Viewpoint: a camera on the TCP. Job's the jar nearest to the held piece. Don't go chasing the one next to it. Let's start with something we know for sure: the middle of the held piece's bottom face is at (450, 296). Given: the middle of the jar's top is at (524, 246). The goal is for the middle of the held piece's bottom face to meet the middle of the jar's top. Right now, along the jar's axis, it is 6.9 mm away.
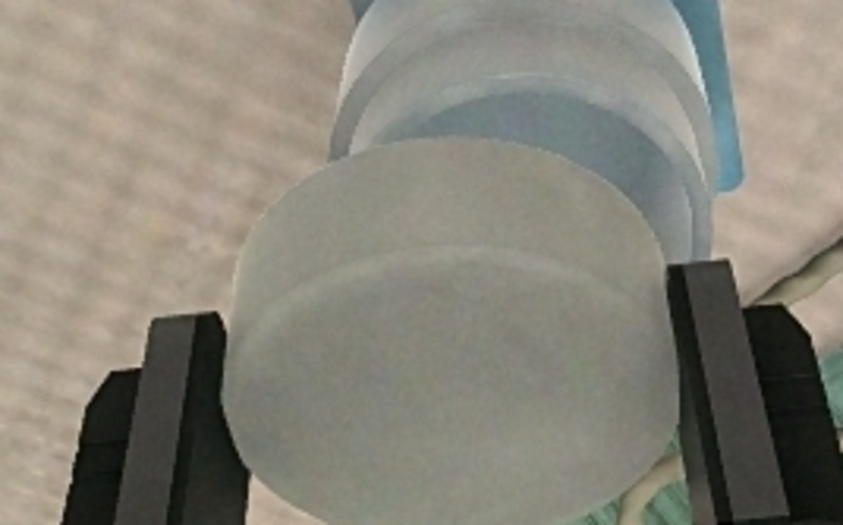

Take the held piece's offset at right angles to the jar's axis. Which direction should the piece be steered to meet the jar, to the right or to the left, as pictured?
It should be steered to the right.

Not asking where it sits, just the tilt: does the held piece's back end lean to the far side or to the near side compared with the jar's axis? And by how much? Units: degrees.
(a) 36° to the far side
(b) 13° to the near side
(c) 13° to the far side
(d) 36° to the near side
c

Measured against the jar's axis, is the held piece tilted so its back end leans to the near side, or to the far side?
far side

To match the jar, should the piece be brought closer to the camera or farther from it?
Closer

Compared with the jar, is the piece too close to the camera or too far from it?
Too far

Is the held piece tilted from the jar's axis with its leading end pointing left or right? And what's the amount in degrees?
2° left

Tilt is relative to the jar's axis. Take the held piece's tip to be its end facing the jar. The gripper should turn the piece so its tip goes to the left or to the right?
So the tip goes to the right.

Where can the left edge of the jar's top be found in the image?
(334, 244)

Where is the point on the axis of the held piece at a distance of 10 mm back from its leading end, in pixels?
(452, 360)

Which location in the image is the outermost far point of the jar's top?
(520, 398)

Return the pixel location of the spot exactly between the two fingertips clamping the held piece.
(450, 369)

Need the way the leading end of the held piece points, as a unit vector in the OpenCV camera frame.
[-0.03, -0.72, 0.70]

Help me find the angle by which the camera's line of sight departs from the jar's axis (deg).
32

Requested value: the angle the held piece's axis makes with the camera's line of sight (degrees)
46

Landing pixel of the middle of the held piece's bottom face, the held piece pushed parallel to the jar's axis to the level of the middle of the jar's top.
(452, 264)

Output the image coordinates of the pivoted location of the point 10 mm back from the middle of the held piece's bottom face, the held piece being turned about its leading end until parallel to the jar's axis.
(448, 345)

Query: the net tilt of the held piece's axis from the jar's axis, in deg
13
